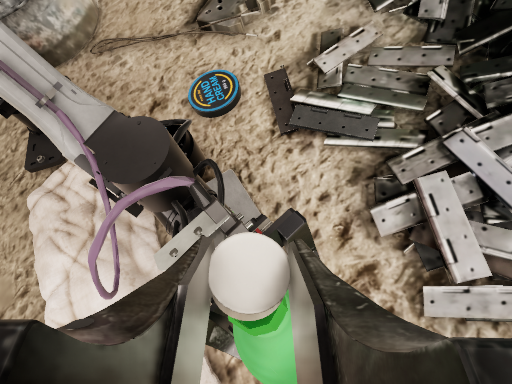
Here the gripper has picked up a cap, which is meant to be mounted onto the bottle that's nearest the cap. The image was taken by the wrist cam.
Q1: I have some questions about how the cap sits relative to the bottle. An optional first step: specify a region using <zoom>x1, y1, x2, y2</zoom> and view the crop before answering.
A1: <zoom>170, 204, 350, 384</zoom>
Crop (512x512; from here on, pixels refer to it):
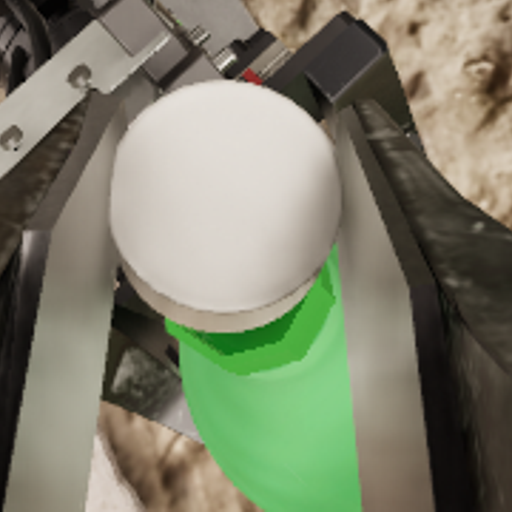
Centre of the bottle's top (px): [237, 275]
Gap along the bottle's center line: 0.008 m
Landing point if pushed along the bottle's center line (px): [236, 233]

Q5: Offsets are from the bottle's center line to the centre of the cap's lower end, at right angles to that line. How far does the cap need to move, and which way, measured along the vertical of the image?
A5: 6 mm toward the bottom

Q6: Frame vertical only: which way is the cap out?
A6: Toward the top
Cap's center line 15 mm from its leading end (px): [225, 189]

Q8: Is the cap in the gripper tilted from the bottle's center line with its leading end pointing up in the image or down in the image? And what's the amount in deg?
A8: Down, 2 degrees

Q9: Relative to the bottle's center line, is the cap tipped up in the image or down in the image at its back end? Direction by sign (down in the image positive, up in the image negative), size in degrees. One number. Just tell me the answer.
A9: -2
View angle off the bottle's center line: 17 degrees
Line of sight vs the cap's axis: 15 degrees
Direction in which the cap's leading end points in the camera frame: [-0.04, 0.47, 0.88]

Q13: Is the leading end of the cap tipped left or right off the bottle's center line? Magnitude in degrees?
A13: Left, 16 degrees

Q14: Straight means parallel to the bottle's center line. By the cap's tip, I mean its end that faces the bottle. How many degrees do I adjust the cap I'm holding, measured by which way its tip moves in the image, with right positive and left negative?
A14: 16°
